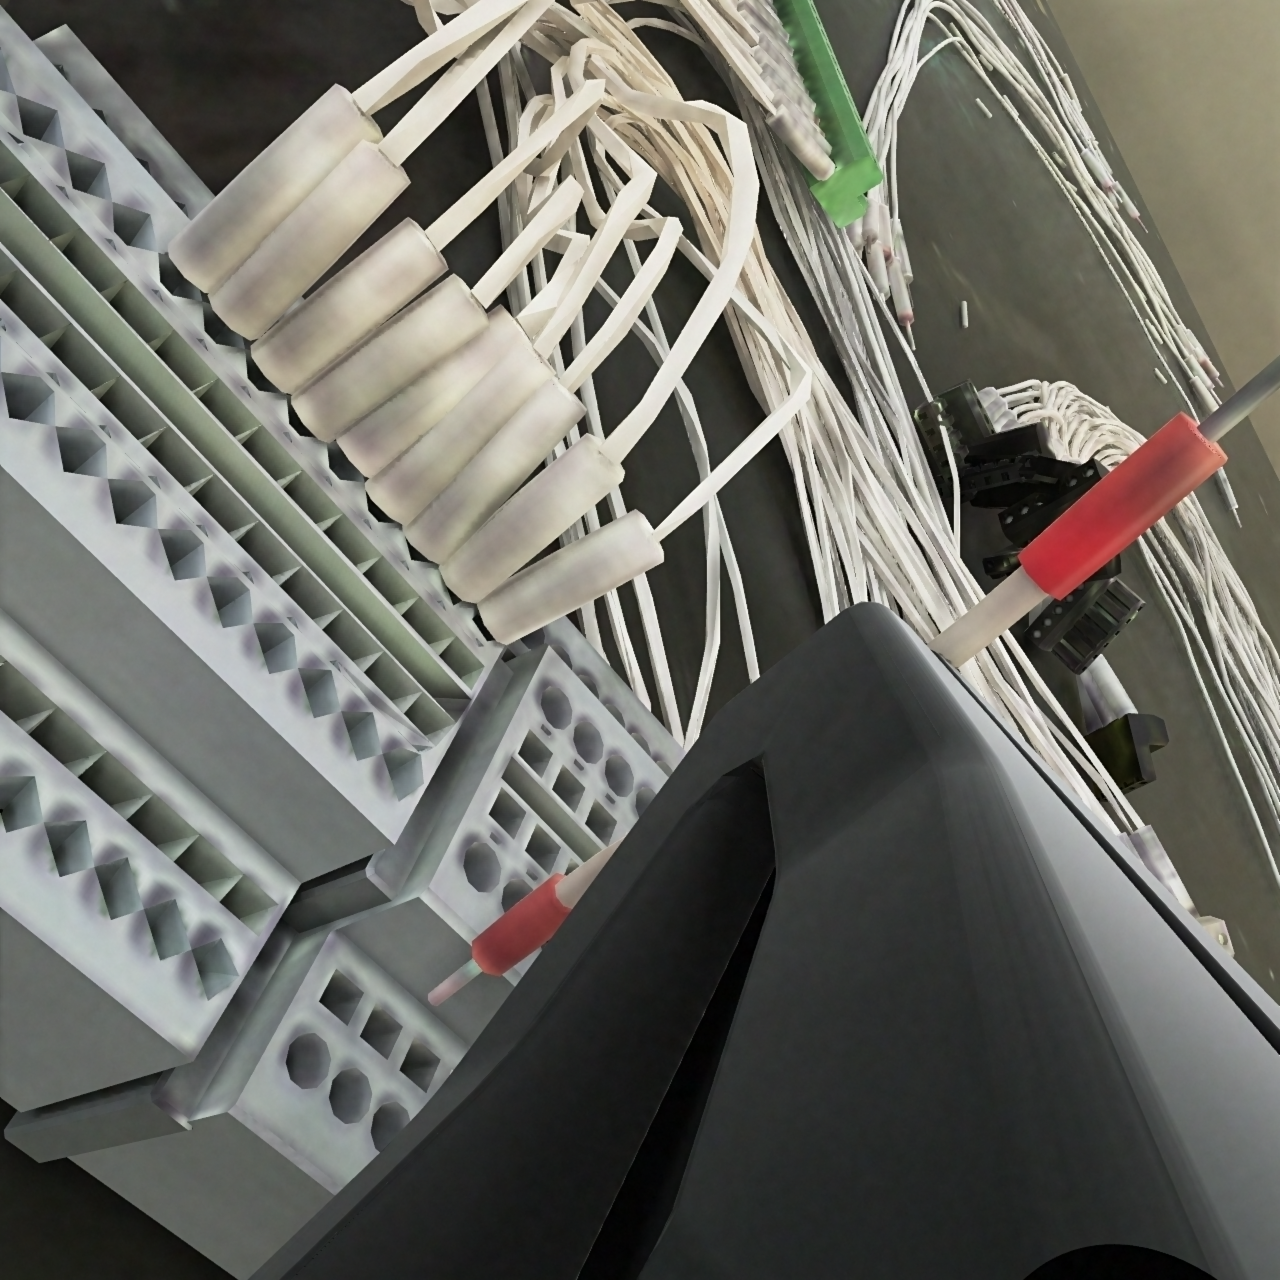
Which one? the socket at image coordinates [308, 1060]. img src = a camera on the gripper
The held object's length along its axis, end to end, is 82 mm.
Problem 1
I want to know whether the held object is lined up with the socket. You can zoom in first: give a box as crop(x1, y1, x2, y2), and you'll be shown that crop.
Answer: crop(50, 660, 640, 1250)
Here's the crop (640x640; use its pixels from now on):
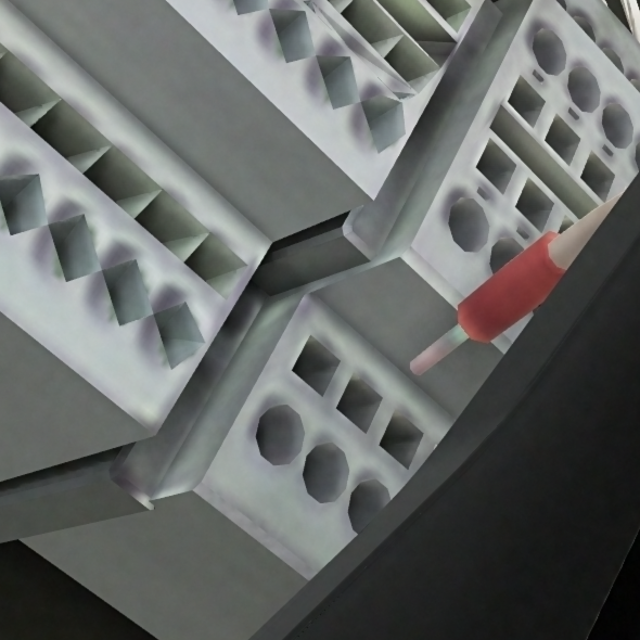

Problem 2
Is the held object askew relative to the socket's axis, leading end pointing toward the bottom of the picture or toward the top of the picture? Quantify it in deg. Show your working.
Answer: Leading end at (415, 367)
20 mm back along its center line: (577, 245)
If it were straight, that would be at (612, 311)
The difference has a component of 72.6 px toward the top of the picture
At about 14.92 px/mm, that's 72.6 / 14.92 = 4.9 mm
Its back end leans asin(4.9 / 20) = 14° that way, so its leading end points toward the bottom of the picture
So: Down, 14 degrees

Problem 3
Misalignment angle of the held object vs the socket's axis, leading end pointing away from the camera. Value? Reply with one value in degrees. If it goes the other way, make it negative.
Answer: 3

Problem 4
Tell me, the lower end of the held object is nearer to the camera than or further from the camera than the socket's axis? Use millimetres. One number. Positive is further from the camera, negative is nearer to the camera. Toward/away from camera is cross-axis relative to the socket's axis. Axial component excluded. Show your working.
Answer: Leading end at (415, 367), socket at (279, 434)
Gap along the axis ≈ 9.9 mm
Pushed straight in, it lands at (332, 391)
Its miss has a component of 60.4 px further from the camera
Scale that way ≈ 10.47 px/mm
Offset = 60.4 / 10.47 = 5.8 mm
So: 5.8

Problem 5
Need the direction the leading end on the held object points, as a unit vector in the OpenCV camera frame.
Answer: [-0.64, 0.56, 0.53]

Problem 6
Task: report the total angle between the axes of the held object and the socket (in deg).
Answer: 14 degrees
